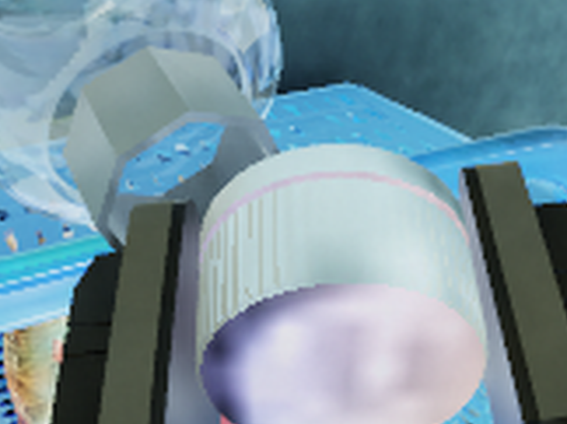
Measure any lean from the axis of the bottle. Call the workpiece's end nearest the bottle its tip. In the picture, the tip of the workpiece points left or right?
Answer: right

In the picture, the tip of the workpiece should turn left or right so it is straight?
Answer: left

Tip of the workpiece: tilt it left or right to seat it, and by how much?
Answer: Left by 24°

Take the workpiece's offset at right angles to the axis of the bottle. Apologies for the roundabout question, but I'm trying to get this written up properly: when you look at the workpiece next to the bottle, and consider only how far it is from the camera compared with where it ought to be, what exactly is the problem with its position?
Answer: It's too far from the camera

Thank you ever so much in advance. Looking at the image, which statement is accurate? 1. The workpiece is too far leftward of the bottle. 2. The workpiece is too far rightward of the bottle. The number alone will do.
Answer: 2

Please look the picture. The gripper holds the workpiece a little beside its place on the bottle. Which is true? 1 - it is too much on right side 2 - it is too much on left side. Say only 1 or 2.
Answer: 1
